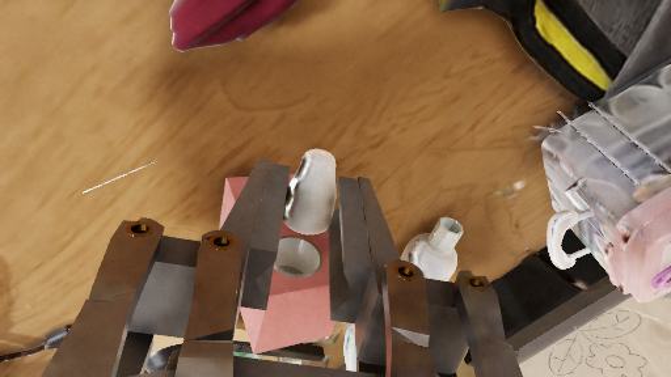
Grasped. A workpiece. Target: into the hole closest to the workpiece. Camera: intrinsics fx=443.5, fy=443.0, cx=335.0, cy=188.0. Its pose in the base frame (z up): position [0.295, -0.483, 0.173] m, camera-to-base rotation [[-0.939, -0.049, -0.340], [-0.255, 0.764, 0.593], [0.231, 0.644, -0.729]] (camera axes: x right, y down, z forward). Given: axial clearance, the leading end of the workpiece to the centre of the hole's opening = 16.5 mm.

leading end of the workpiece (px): [305, 221]
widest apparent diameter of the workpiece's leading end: 49 px
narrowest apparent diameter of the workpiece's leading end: 28 px
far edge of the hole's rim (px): [300, 238]
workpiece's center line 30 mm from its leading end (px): [322, 155]
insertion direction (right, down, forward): [-0.25, 0.76, 0.59]
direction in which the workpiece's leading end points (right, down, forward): [-0.24, 0.83, 0.50]
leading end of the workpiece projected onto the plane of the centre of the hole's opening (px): [296, 250]
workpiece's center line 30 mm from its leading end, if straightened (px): [323, 160]
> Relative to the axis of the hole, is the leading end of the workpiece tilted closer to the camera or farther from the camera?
closer
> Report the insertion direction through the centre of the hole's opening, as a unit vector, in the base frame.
[0.00, 1.00, 0.00]
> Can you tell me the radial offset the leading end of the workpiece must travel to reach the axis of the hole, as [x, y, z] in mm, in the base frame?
[1.1, 0.0, 3.1]
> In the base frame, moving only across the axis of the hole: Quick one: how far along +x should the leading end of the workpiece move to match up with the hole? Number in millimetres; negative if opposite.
1
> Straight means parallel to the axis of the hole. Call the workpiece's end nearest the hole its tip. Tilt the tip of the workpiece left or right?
Left
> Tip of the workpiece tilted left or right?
Right
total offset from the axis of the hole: 3 mm
